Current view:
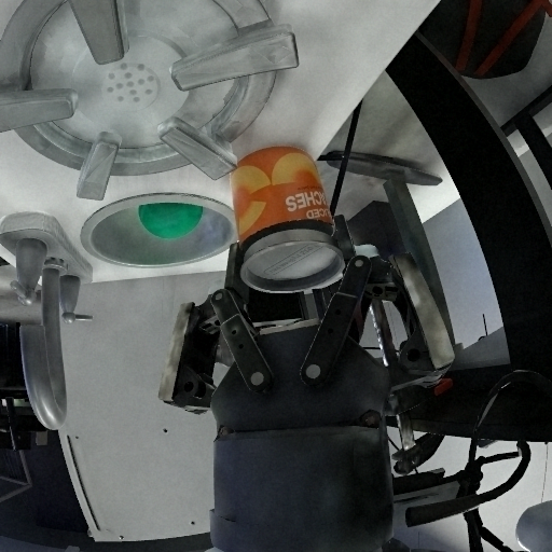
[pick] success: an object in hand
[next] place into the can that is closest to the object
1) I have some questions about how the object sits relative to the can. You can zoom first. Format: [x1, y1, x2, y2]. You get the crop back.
[200, 120, 390, 310]
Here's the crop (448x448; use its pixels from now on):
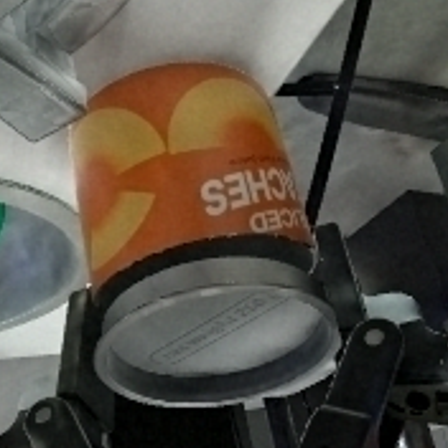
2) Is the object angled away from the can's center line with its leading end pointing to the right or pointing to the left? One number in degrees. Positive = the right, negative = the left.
3
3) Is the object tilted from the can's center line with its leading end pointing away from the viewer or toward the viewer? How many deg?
away, 13 deg
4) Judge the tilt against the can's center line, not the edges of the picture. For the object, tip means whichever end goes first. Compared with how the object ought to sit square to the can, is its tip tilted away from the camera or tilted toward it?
Away from the camera
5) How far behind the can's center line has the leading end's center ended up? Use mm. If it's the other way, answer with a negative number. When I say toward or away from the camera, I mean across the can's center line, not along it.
-6.0
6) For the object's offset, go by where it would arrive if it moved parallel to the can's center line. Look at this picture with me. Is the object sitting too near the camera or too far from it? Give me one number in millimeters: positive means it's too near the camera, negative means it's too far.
+6.0 mm
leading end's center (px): (215, 324)
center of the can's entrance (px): (206, 285)
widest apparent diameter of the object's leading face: 227 px
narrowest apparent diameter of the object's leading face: 114 px
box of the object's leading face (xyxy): [102, 257, 326, 375]
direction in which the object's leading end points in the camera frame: [-0.11, -0.89, 0.45]
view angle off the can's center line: 69 deg
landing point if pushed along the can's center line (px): (205, 277)
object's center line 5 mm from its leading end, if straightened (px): (219, 342)
